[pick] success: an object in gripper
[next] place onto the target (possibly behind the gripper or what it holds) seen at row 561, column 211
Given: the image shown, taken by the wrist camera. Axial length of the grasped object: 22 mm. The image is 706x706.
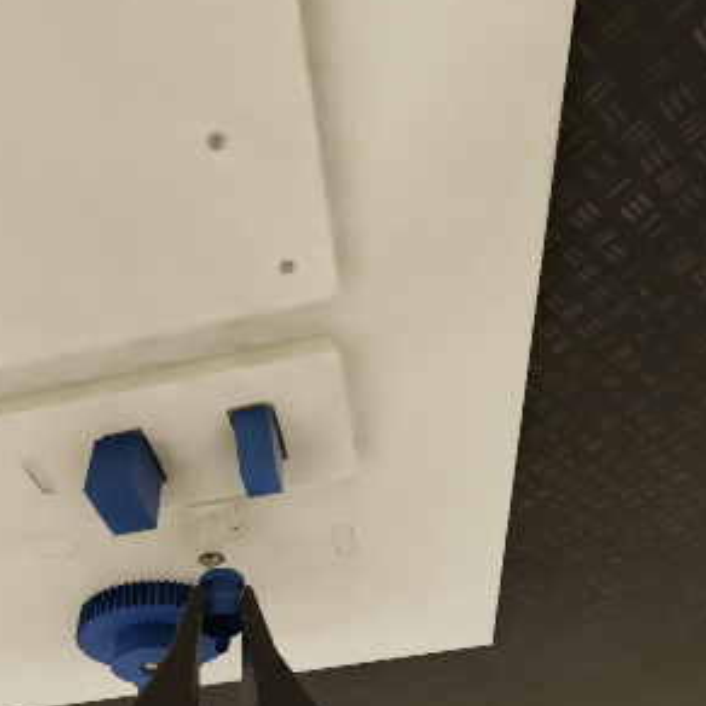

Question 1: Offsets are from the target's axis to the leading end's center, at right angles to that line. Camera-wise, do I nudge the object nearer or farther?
nearer
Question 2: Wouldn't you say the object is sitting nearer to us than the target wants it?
No
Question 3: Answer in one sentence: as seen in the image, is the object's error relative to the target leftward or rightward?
Its error is rightward.
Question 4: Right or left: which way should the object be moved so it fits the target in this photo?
left
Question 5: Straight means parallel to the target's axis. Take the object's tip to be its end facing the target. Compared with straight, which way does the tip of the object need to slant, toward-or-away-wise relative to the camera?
Toward the camera
